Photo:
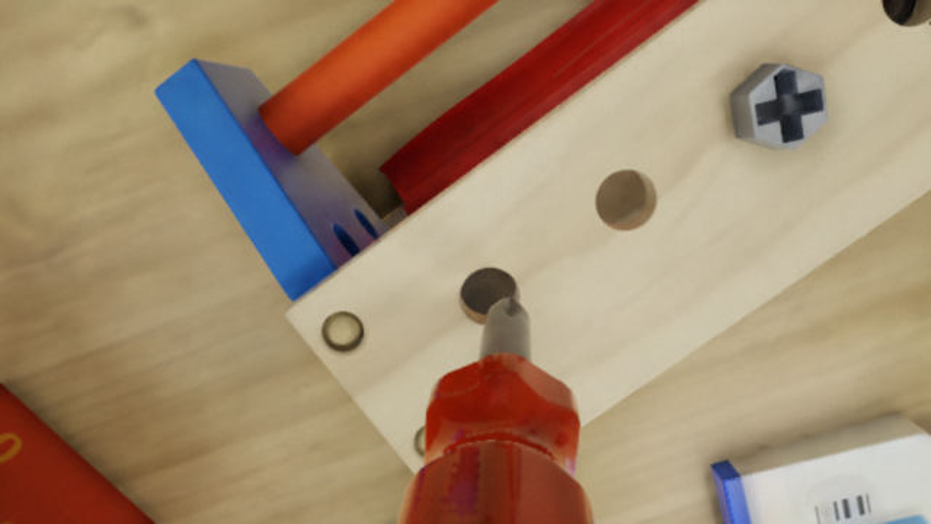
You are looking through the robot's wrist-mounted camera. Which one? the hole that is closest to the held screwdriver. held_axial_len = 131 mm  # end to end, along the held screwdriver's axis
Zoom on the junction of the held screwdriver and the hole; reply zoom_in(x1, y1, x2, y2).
zoom_in(410, 220, 570, 380)
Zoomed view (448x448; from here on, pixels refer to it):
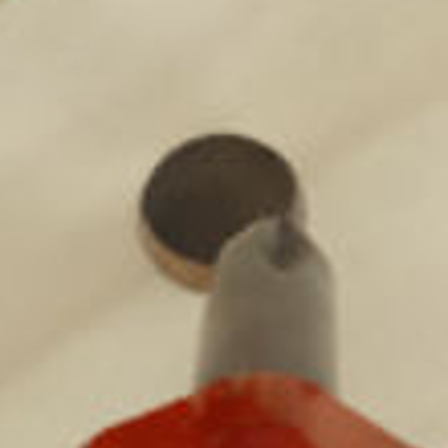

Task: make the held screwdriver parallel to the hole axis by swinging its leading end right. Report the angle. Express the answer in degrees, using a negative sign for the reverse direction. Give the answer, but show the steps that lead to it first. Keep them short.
Leading end at [274, 238]
30 mm back along its center line: [265, 394]
If it were straight, that would be at [312, 358]
The difference has a component of 54.4 px left
At about 14.48 px/mm, that's 54.4 / 14.48 = 3.8 mm
Its rear end leans asin(3.8 / 30) = 7° that way, so its leading end points right
=> -7

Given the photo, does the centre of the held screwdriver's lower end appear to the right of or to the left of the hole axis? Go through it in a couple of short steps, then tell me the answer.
Leading end at [274, 238], hole at [223, 215]
Gap along the axis ≈ 8.9 mm
Pushed straight in, it lands at [265, 210]
Its miss has a component of 42.2 px right
Scale that way ≈ 11.33 px/mm
Offset = 42.2 / 11.33 = 3.7 mm
=> right

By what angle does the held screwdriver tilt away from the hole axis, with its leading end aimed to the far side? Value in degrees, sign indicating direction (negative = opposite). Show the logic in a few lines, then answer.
If it were straight, the held screwdriver would be seen about 17° from end-on
It's seen about 21° from end-on
Its rear end leans 21 - 17 = 4° to the far side, so its leading end points to the near side
=> -4

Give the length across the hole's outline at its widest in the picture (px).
166

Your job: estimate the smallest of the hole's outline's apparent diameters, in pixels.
159

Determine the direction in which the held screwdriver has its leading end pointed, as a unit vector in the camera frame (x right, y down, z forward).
[0.08, -0.30, 0.95]

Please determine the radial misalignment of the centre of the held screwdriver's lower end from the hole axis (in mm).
3.8
